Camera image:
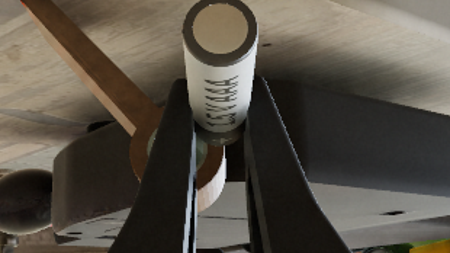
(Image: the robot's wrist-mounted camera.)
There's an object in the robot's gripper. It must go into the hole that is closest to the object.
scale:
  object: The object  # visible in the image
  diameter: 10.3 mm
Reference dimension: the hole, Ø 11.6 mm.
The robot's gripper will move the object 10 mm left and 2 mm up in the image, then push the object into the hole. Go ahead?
Not yet. Tilt the object's back end 3° down in the image, pivoting on its leading end. Then make that move, and guide it straight in.
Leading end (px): [219, 122]
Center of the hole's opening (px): [177, 149]
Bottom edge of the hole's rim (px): [176, 174]
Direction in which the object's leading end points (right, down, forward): [-0.09, 0.37, 0.93]

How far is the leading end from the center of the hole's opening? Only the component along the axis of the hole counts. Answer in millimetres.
Hard to tell when looking along the axis: roughly 24 to 44 mm. A side view would settle it.
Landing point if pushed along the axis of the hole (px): [221, 158]
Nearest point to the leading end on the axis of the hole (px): [166, 110]
